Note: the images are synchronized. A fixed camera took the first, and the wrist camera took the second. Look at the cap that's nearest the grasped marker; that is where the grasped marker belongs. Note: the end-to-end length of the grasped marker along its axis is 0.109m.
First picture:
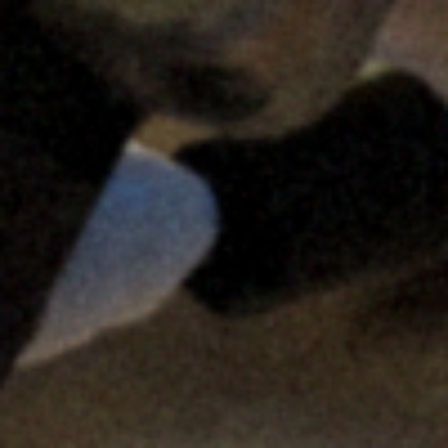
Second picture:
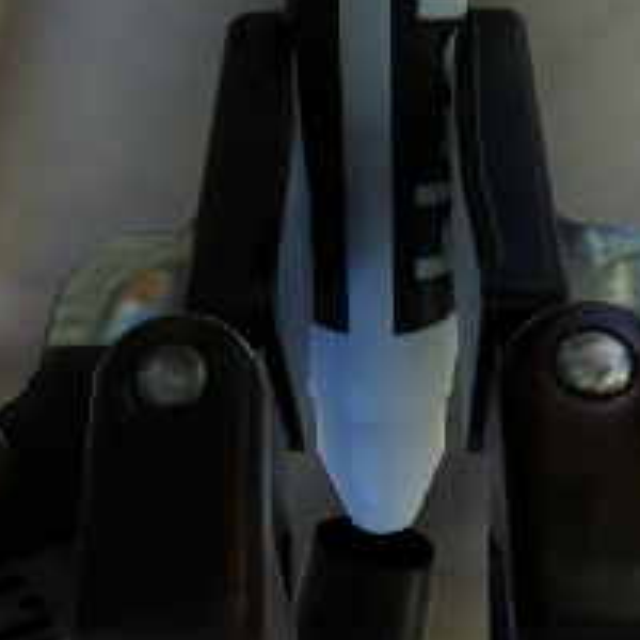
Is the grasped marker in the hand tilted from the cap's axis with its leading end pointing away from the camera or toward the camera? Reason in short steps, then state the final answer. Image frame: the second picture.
If it were straight, the grasped marker would be seen about 66° from end-on
It's seen about 51° from end-on
Its rear end leans 66 - 51 = 15° toward the camera, so its leading end points away from the camera
Answer: away

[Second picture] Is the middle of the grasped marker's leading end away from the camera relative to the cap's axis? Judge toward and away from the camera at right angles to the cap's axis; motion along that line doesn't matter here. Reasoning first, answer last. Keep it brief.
The second picture: leading end at [382, 511], cap at [374, 542]
The first picture: leading end at [175, 217], cap at [219, 230]
Let g be the gap along the axis, d the offset away from the second picture's camera, and s the offset to the right in the second picture
s ≈ 0.3 mm
In the second picture it looks 3.8 mm out along the axis: 0.9 g + 0.43 d = 3.8
In the first picture it looks -2.2 mm across the axis (down is positive): 0.73 d - 0.69 s = -2.2
Solving: g = 5.5 mm, d = -2.7 mm
Answer: no

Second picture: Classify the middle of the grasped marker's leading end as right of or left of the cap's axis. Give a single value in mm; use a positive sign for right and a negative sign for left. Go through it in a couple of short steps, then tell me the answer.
Leading end at [382, 511], cap at [374, 542]
Gap along the axis ≈ 5.5 mm
Pushed straight in, it lands at [375, 552]
Its miss has a component of 2.1 px right
Scale that way ≈ 8.21 px/mm
Offset = 2.1 / 8.21 = 0.3 mm
Answer: 0.3

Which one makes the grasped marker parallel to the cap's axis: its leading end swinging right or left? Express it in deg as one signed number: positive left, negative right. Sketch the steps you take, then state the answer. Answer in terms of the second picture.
Leading end at [382, 511]
50 mm back along its center line: [375, 99]
If it were straight, that would be at [465, 88]
The difference has a component of 81.2 px left
At about 9.8 px/mm, that's 81.2 / 9.8 = 8.3 mm
Its rear end leans asin(8.3 / 50) = 10° that way, so its leading end points right
Answer: 10
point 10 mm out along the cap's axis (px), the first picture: [131, 261]
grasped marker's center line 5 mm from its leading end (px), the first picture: [142, 223]
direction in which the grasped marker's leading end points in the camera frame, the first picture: [0.68, -0.10, 0.72]
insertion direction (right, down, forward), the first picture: [0.83, -0.25, 0.49]
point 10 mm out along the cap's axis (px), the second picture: [388, 468]
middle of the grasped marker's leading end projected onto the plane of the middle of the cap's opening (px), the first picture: [223, 200]
